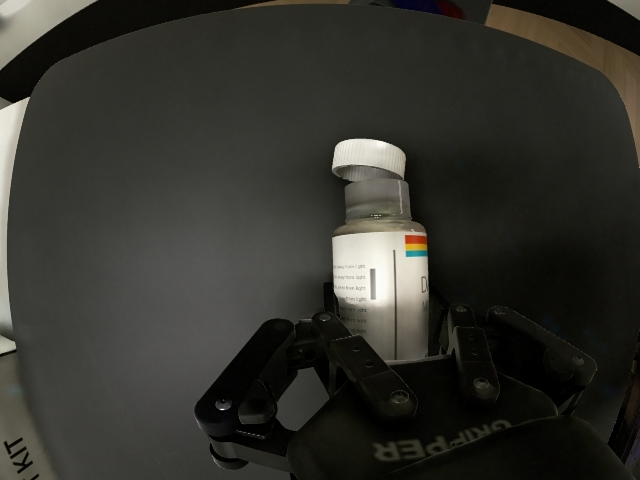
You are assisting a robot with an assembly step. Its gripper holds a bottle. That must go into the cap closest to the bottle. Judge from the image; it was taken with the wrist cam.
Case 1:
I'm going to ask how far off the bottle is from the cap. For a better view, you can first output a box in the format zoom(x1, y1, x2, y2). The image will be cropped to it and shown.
zoom(220, 60, 530, 370)
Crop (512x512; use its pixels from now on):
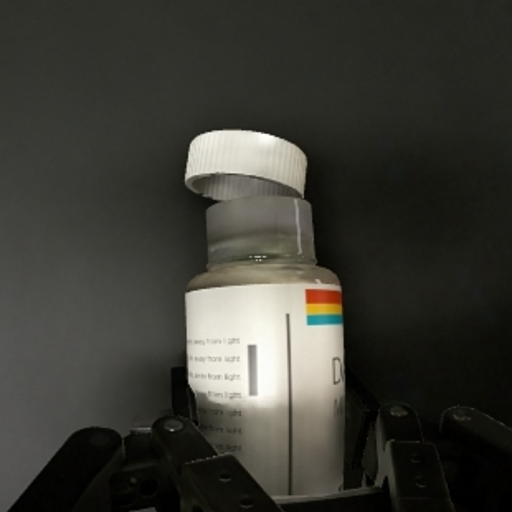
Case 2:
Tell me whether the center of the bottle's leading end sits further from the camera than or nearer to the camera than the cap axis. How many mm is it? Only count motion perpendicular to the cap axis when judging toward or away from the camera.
nearer, 0.2 mm
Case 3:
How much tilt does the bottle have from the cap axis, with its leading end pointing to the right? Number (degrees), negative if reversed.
-11
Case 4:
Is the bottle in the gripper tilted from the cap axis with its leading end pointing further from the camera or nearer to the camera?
further
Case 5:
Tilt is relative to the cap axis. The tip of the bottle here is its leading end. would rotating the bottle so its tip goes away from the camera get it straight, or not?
no
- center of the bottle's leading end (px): (258, 210)
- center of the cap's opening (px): (243, 191)
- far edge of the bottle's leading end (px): (256, 221)
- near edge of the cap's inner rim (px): (244, 176)
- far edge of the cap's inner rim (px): (242, 204)
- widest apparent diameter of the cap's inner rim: 105 px
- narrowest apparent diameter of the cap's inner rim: 27 px
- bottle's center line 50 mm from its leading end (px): (265, 363)
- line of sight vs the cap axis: 75 degrees
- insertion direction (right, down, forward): [0.15, -0.99, 0.03]
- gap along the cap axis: 5.6 mm
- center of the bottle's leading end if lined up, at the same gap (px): (241, 207)
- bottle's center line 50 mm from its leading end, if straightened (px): (236, 361)
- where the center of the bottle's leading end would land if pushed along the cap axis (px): (260, 193)
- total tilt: 11 degrees
